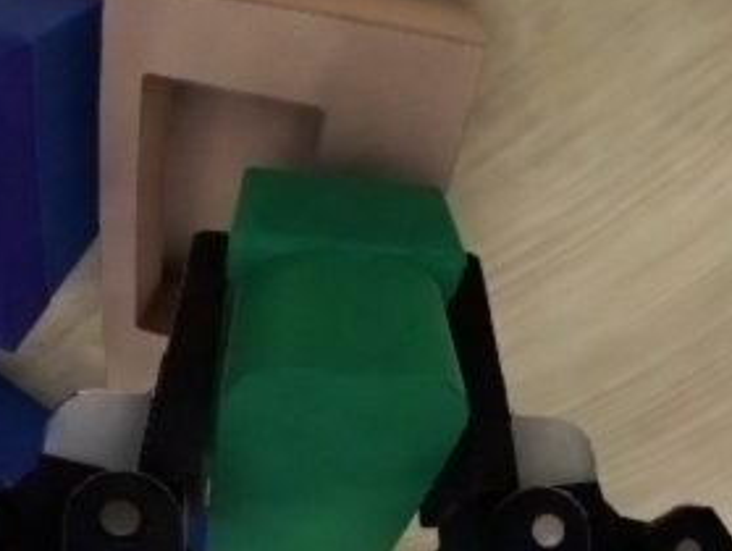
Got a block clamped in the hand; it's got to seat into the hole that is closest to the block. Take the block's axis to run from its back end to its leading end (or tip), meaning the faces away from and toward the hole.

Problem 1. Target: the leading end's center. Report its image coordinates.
[315, 325]
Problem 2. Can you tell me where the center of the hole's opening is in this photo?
[214, 237]
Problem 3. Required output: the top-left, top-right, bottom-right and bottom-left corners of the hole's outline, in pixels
[141, 71], [325, 107], [273, 363], [135, 327]
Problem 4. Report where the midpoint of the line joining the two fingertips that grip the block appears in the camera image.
[329, 281]
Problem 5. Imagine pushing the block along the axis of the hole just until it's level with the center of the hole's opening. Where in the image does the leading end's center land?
[324, 278]
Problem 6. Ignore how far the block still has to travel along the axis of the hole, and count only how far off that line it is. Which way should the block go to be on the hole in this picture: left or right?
left
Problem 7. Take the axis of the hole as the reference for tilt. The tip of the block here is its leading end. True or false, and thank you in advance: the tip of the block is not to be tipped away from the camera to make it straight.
True
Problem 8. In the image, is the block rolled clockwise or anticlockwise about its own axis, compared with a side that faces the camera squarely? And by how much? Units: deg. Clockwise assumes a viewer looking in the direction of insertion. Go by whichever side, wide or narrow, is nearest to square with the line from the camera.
Clockwise, 9°
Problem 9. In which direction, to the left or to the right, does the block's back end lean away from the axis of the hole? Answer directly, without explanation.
Right
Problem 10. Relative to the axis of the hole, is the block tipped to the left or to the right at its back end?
Right
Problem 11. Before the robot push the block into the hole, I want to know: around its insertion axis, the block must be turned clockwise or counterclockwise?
Clockwise
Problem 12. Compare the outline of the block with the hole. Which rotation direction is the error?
Counterclockwise
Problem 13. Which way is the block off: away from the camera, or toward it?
away
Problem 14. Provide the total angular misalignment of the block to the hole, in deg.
7°
